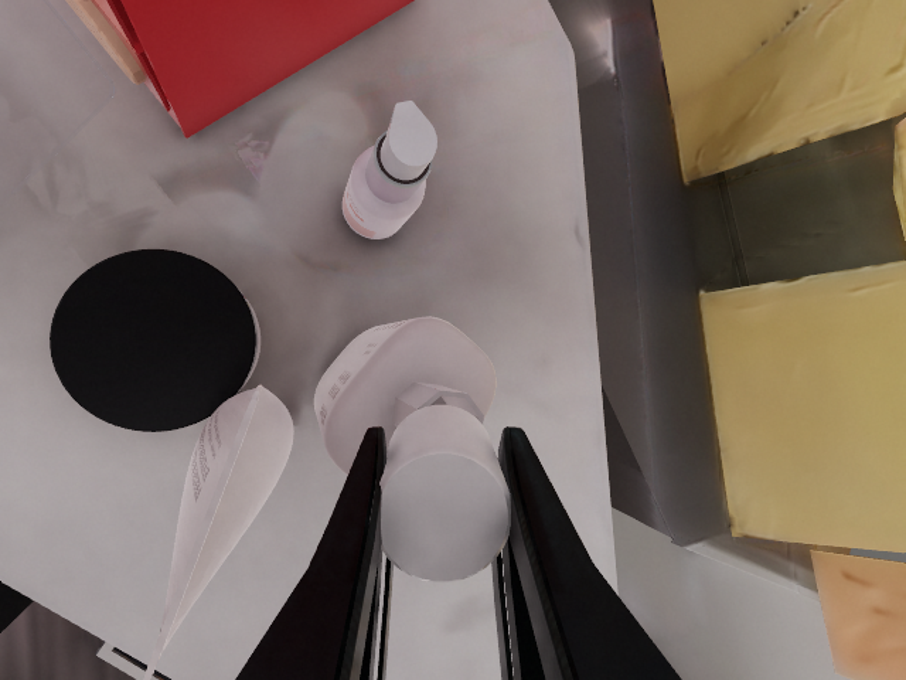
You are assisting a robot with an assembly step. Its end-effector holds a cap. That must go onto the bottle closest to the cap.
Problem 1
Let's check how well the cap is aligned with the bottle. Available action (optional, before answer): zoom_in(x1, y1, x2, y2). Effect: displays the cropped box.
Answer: zoom_in(330, 300, 610, 580)
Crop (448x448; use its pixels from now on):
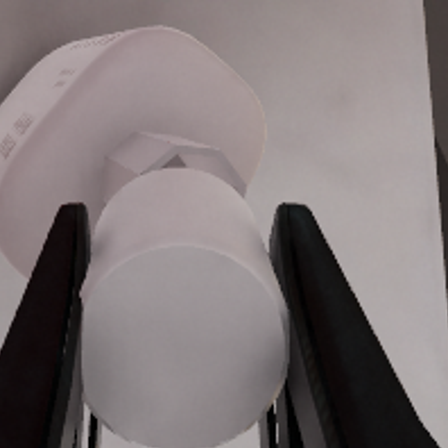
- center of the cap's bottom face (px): (177, 251)
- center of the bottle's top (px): (190, 203)
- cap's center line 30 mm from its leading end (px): (179, 327)
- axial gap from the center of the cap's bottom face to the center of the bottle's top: 13 mm
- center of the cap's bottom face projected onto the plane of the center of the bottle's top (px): (155, 234)

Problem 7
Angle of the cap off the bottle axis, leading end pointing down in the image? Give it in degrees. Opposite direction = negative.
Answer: -4

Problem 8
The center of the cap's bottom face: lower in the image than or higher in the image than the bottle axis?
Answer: lower

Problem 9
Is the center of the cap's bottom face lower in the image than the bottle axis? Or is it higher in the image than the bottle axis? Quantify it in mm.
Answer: lower, 5 mm

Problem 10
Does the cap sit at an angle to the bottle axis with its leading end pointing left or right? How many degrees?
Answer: right, 15 degrees
